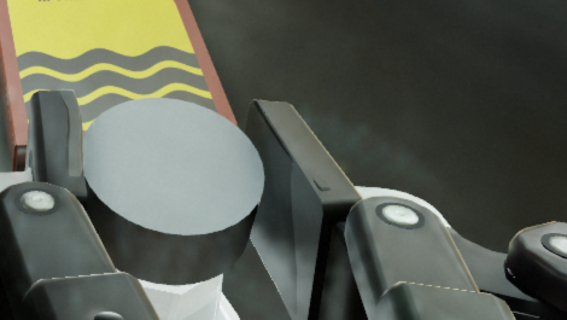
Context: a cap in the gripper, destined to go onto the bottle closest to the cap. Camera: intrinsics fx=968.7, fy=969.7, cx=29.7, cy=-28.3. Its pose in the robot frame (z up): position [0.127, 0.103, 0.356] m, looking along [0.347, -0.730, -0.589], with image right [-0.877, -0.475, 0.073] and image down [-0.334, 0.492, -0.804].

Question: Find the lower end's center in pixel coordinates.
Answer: (161, 210)
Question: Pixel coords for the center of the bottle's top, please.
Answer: (158, 234)
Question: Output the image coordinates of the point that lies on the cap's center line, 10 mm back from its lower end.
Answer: (169, 169)
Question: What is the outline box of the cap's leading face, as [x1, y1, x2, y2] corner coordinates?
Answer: [73, 146, 249, 285]
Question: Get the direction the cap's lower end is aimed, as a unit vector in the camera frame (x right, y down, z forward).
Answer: [-0.06, 0.81, 0.58]
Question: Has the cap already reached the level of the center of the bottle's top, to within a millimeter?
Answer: no
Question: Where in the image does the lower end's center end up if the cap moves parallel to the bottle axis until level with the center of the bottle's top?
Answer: (152, 249)
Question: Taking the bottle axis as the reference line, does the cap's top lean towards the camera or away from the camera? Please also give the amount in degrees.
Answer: 0°
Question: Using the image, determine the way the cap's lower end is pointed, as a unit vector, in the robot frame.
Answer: [-0.02, 0.00, -1.00]
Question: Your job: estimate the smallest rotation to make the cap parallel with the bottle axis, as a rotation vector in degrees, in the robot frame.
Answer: [0, -1, 0]
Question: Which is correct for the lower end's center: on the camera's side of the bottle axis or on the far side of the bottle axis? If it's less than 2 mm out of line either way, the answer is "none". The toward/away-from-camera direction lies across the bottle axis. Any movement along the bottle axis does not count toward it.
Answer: camera's side
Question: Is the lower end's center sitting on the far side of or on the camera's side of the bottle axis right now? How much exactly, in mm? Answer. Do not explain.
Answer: camera's side, 3.6 mm
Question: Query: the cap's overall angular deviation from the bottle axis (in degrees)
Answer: 1°
